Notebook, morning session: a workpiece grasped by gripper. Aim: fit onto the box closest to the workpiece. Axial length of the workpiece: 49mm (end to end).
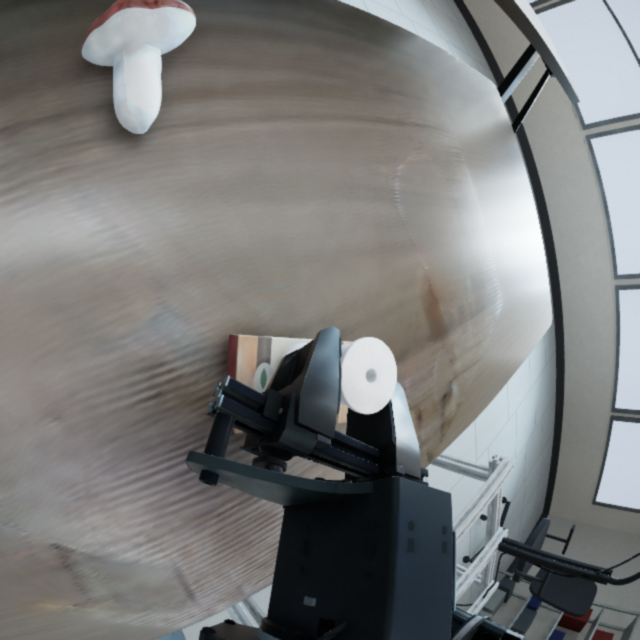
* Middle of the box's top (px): [302, 384]
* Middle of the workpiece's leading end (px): [304, 372]
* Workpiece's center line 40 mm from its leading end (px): [356, 375]
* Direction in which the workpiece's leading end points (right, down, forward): [-0.56, 0.10, 0.82]
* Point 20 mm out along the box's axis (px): [324, 391]
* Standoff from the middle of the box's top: 4.6 mm
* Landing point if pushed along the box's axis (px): [300, 371]
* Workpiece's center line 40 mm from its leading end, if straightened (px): [356, 384]
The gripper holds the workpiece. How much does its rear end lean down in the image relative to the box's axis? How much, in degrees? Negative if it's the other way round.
-5
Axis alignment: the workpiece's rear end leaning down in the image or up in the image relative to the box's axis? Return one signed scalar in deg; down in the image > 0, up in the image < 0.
-5
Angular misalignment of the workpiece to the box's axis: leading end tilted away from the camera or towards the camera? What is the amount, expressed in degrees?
Away, 2°
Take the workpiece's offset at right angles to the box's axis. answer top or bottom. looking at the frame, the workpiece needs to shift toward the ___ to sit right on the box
bottom
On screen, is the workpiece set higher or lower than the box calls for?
higher
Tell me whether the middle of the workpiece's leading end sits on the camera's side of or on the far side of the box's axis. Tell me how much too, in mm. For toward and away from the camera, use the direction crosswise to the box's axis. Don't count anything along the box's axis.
Camera's side, 3.8 mm
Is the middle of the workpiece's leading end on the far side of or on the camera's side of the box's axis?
Camera's side
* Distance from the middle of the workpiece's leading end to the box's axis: 7.6 mm
